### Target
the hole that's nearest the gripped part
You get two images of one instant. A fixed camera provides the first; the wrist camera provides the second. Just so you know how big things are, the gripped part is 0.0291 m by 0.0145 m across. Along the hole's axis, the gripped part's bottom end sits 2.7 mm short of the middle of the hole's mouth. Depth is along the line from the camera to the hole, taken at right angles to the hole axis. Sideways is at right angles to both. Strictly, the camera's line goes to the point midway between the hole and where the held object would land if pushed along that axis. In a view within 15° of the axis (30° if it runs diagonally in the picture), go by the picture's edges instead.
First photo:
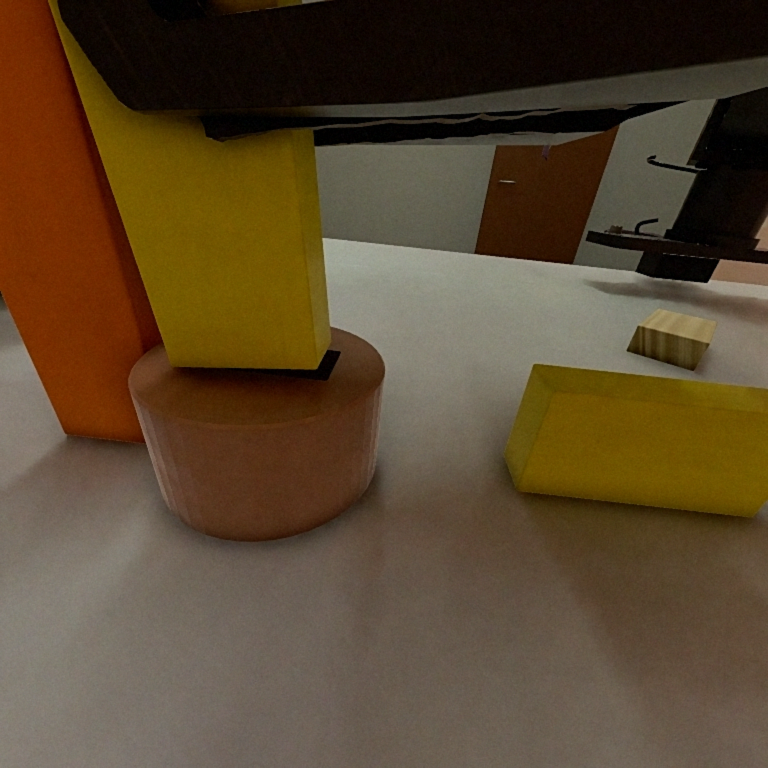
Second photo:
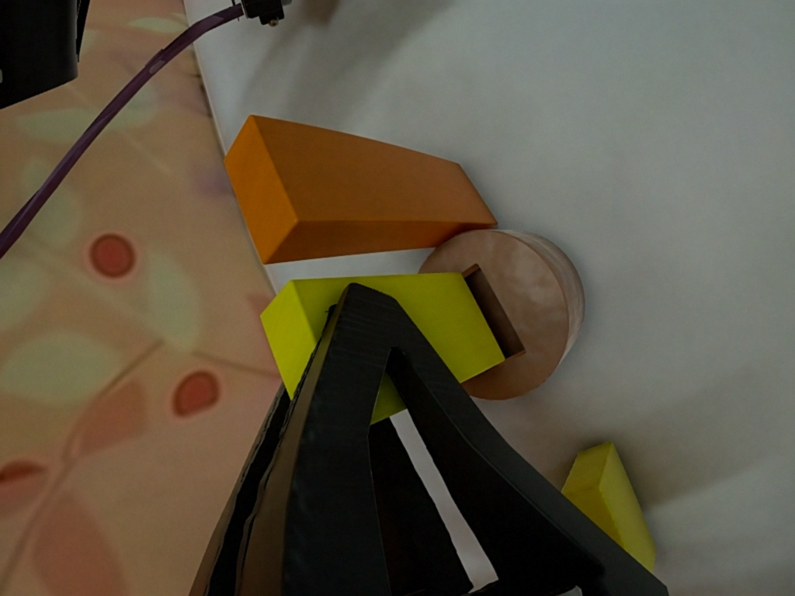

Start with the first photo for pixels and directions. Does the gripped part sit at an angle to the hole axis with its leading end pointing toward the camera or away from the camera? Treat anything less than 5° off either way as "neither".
neither
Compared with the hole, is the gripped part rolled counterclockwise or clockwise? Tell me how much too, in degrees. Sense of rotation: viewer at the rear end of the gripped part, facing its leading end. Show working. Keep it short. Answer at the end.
Across its leading end, its midline runs from (190, 353) to (325, 355)
Matched to the hole, that would run from (191, 352) to (325, 356)
So it's rolled about 1° counterclockwise
Final answer: 1° counterclockwise
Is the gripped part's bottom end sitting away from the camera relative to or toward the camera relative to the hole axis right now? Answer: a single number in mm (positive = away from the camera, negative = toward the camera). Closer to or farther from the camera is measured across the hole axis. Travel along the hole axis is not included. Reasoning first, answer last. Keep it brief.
The first photo: leading end at (257, 354), hole at (269, 357)
The second photo: leading end at (465, 325), hole at (481, 319)
Let g be the gap along the axis, d the offset away from the first photo's camera, and s the offset to the right in the first photo
s ≈ -2.4 mm
In the first photo it looks 0.8 mm out along the axis: 0.91 g + 0.42 d + 0.01 s = 0.8
In the second photo it looks 5.3 mm out along the axis: 0.46 g - 0.79 d - 0.4 s = 5.3
Solving: g = 2.7 mm, d = -3.9 mm
Final answer: -3.9
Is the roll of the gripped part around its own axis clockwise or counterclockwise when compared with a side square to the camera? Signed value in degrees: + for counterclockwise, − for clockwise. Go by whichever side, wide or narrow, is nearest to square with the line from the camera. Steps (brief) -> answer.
Across its leading end, its midline runs from (190, 353) to (325, 355)
Square to the camera, that would run from (180, 365) to (325, 344)
So it's rolled about 25° clockwise
Final answer: -25
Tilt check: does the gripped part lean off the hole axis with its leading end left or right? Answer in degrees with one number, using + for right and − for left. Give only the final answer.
+5
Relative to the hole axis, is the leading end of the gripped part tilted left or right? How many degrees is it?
5° right
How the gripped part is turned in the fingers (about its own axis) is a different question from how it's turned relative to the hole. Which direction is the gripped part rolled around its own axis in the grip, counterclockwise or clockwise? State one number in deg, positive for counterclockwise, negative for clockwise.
-6
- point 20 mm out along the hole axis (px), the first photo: (262, 265)
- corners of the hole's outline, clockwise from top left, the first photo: (184, 364), (221, 337), (341, 351), (327, 381)
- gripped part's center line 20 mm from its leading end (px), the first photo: (237, 254)
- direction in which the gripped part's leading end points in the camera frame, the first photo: [0.01, 0.88, 0.48]
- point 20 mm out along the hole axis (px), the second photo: (449, 335)
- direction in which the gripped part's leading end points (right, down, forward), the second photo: [0.64, -0.07, 0.76]
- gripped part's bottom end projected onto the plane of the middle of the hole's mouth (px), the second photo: (469, 323)
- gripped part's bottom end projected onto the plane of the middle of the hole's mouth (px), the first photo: (258, 365)
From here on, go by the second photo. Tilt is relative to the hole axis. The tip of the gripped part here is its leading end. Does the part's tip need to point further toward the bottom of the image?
No
